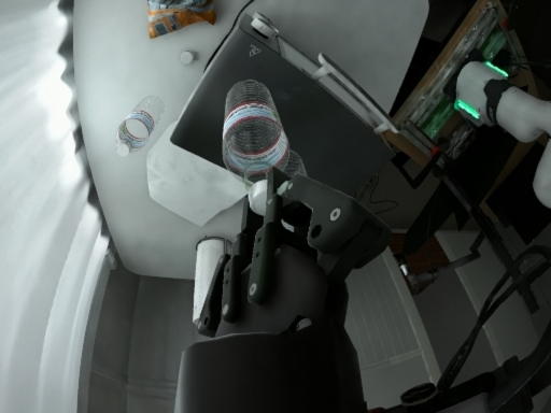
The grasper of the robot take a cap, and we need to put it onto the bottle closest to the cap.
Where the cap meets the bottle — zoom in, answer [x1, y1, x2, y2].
[230, 120, 340, 230]
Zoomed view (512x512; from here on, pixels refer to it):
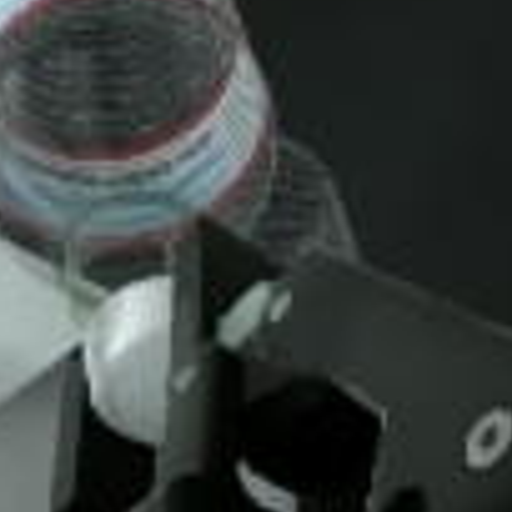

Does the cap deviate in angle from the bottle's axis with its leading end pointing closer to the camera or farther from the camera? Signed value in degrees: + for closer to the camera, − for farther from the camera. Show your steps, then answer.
If it were straight, the cap would be seen about 42° from end-on
It's seen about 43° from end-on
Its tail end leans 43 - 42 = 1° farther from the camera, so its leading end points closer to the camera
So: 1

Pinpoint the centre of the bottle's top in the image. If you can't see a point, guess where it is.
[135, 259]

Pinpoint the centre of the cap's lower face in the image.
[168, 341]

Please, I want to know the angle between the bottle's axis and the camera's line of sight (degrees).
37

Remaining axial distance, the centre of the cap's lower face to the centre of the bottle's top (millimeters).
20.5 mm

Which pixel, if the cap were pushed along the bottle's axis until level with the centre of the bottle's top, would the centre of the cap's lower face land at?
[155, 264]
